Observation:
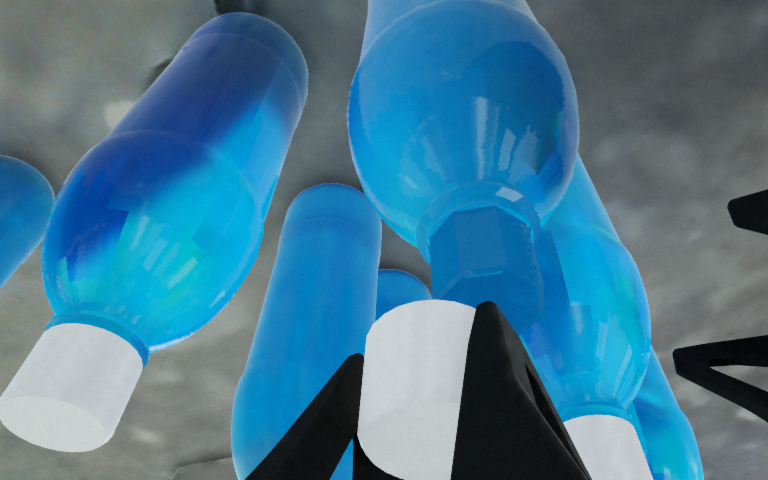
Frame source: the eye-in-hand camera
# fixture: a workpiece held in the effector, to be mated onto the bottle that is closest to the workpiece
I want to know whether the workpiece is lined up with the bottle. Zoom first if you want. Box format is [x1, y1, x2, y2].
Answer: [270, 150, 600, 480]
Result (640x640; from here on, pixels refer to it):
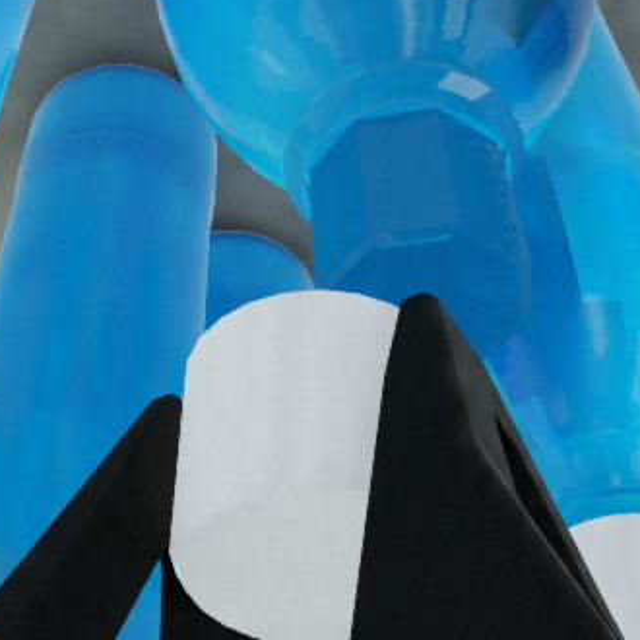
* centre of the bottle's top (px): [425, 304]
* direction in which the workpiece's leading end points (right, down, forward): [0.04, -0.62, 0.79]
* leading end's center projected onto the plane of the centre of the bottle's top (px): [315, 356]
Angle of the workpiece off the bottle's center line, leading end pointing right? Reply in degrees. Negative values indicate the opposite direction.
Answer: 1
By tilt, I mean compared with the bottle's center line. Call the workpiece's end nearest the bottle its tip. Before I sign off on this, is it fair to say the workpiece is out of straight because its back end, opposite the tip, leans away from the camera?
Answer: No
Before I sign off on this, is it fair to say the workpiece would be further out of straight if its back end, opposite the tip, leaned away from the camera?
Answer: No
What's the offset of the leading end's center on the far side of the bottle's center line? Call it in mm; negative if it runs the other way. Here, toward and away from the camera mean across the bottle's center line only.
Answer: 7.3
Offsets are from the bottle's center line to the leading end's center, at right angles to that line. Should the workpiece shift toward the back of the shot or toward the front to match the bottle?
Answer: Toward the front
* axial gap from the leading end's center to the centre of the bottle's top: 4.4 mm
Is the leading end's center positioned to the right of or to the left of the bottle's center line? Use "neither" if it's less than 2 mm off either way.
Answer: left
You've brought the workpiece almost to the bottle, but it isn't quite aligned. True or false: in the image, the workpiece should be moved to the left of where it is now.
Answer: False
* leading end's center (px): [316, 385]
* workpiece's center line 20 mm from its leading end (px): [322, 538]
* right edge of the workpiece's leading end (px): [451, 375]
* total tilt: 2 deg
